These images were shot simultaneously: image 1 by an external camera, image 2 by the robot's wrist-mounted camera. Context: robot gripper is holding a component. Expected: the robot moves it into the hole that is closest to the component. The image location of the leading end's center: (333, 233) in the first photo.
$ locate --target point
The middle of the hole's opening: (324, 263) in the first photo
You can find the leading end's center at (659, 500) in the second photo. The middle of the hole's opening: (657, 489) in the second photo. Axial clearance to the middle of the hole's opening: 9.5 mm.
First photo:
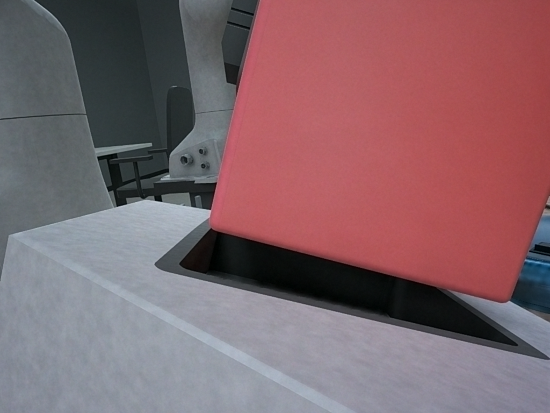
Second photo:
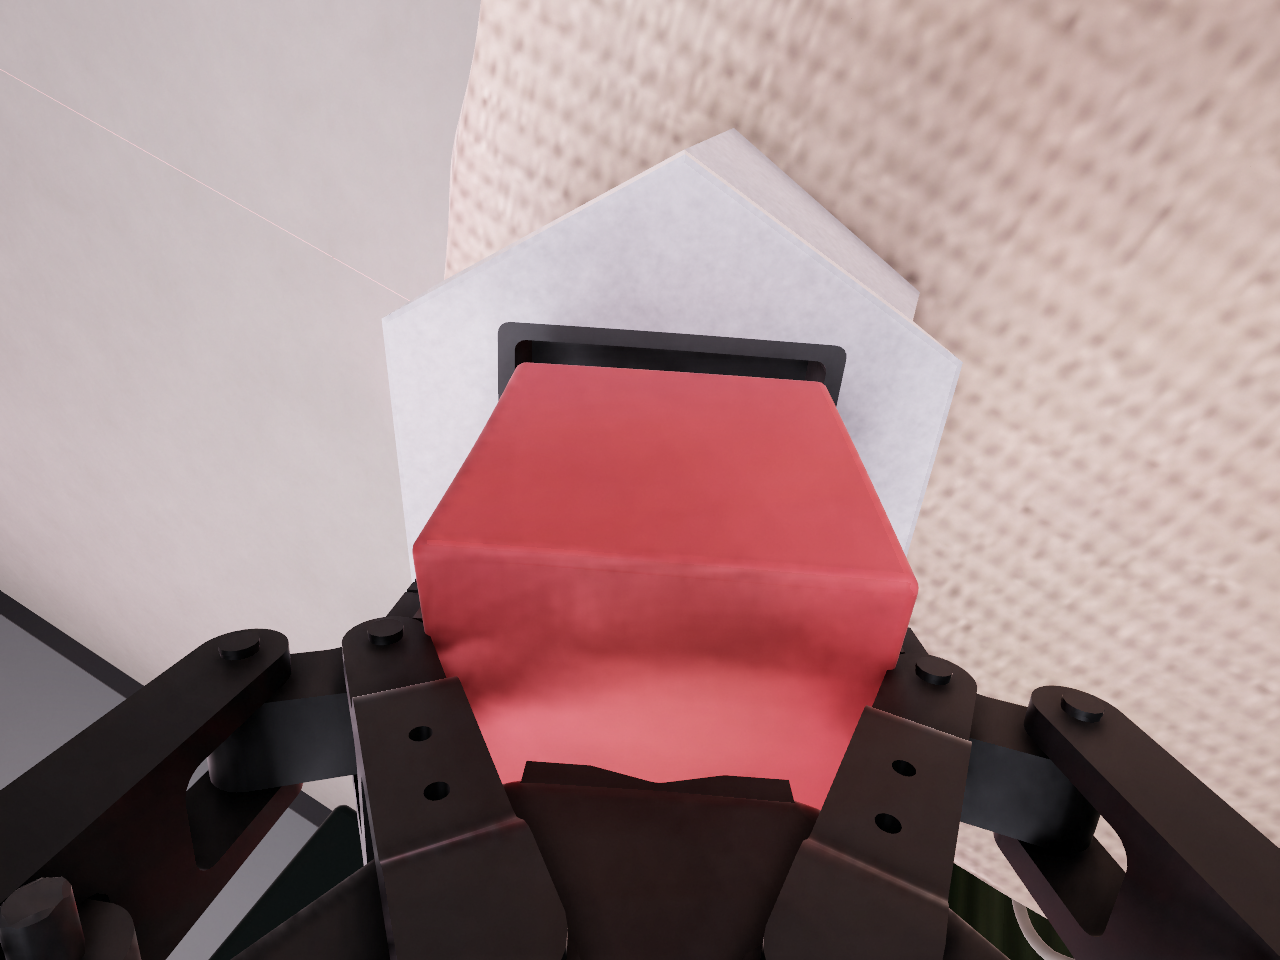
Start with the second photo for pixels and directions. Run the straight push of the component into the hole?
No. Swing the component's tail end 3° toward the viewer, pivoting on its leading end. Move the component 1.8 mm away from the viewer. Then push it straight in.
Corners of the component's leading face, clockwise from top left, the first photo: (233, 191), (400, 234), (513, 308), (203, 230)
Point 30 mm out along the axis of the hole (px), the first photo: (350, 168)
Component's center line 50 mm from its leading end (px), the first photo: (381, 72)
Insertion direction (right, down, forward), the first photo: [-0.24, 0.97, 0.09]
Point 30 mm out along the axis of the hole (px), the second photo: (653, 551)
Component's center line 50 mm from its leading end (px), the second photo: (653, 642)
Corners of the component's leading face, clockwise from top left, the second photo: (513, 358), (827, 379), (777, 616), (523, 598)
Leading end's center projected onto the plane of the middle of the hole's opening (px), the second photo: (660, 483)
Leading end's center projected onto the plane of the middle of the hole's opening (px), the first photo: (326, 262)
